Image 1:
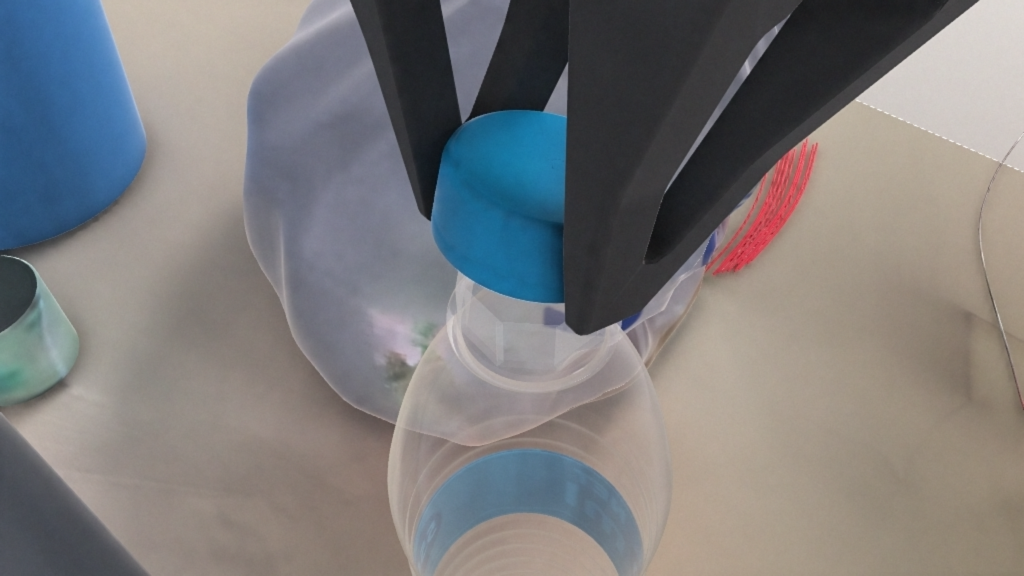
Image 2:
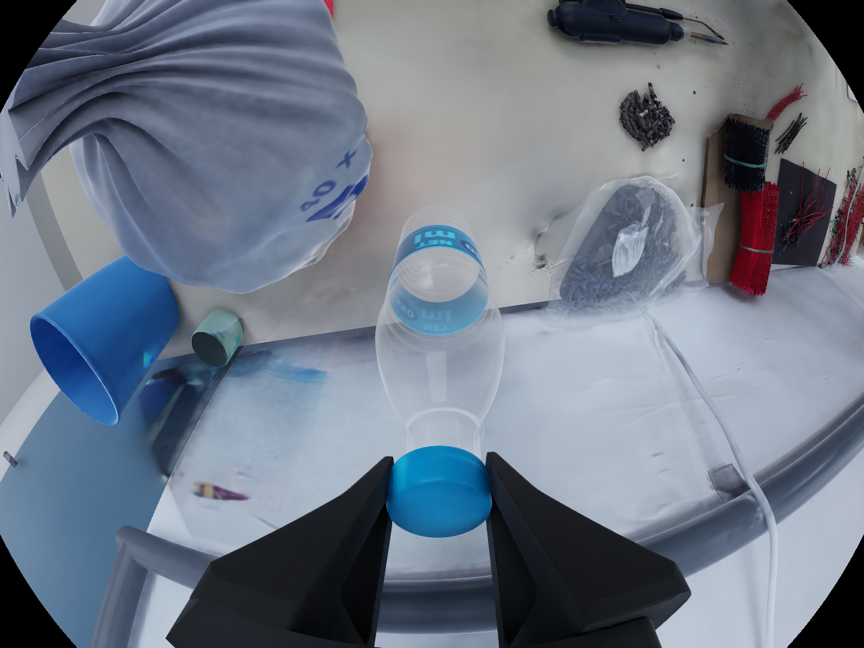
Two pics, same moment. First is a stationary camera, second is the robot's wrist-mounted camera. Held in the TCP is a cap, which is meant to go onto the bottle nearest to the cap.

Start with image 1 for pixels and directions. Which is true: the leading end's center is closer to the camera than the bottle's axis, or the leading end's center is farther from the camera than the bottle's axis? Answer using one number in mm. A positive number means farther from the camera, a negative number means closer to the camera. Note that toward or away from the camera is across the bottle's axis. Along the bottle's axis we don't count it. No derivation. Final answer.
2

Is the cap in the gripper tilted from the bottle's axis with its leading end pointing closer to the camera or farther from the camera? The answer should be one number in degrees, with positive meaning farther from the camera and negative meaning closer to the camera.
-9

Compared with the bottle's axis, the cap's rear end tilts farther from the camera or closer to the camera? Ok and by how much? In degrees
farther, 9 degrees

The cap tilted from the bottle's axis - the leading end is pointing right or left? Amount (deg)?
left, 10 degrees

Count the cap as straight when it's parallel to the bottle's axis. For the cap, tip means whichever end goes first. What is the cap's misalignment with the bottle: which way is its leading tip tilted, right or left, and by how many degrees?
Left, 10 degrees
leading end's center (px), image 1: [531, 235]
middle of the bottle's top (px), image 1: [534, 269]
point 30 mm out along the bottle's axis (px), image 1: [538, 129]
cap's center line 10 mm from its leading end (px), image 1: [543, 185]
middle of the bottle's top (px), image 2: [443, 464]
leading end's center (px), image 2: [438, 479]
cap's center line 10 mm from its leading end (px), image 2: [439, 502]
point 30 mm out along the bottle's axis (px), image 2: [445, 546]
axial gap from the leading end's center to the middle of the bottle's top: 6 mm
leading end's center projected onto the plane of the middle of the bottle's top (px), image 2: [438, 464]
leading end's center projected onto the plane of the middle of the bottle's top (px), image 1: [530, 261]

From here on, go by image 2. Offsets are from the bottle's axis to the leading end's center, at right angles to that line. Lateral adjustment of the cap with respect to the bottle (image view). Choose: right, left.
Right

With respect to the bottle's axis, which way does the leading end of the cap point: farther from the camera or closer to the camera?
farther

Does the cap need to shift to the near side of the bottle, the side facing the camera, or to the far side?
far
